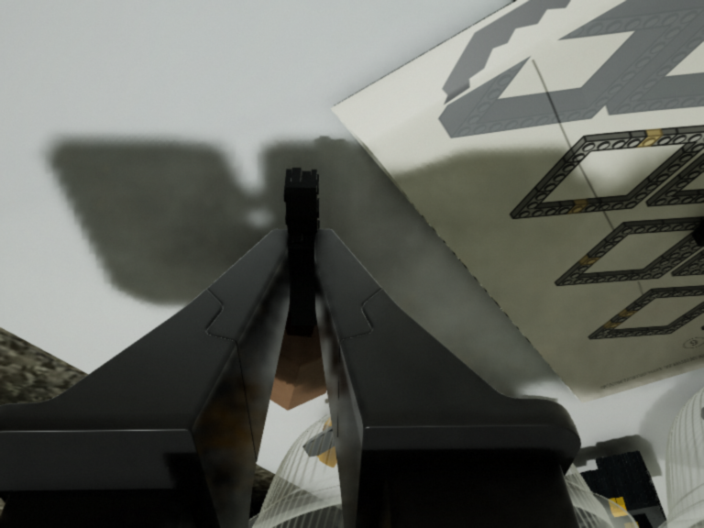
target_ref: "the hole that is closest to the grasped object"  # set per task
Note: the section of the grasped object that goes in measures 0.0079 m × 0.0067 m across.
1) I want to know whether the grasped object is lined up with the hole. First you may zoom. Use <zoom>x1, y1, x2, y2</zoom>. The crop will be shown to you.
<zoom>210, 210, 380, 380</zoom>
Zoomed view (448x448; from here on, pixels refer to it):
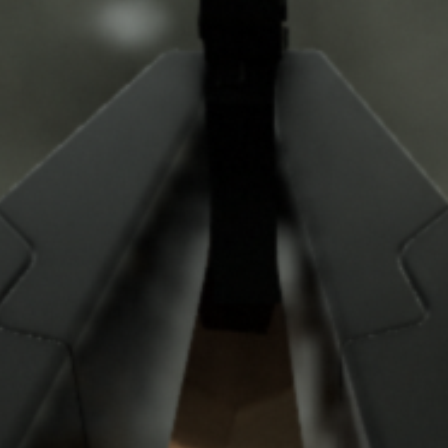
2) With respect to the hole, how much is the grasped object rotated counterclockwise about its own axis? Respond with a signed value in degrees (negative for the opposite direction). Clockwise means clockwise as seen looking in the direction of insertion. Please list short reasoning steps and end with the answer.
Across its leading end, its midline runs from [216, 279] to [285, 279]
Matched to the hole, that would run from [216, 279] to [285, 278]
So it's rolled about 1° clockwise
Final answer: -1
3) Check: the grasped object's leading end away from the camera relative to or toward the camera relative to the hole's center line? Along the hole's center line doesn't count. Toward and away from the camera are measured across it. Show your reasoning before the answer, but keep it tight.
Leading end at [251, 279], hole at [241, 300]
Gap along the axis ≈ 6.5 mm
Pushed straight in, it lands at [241, 314]
Its miss has a component of 13.2 px toward the camera
Scale that way ≈ 7.87 px/mm
Offset = 13.2 / 7.87 = 1.7 mm
Final answer: Toward
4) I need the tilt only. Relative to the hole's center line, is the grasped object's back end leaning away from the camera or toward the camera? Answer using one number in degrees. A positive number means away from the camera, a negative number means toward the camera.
3
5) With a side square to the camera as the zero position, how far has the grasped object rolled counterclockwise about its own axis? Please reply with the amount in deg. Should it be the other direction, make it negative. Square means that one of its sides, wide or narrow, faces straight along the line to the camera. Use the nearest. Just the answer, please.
-4
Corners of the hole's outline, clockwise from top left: [200, 266], [283, 274], [283, 336], [197, 328]
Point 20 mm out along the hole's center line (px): [271, 184]
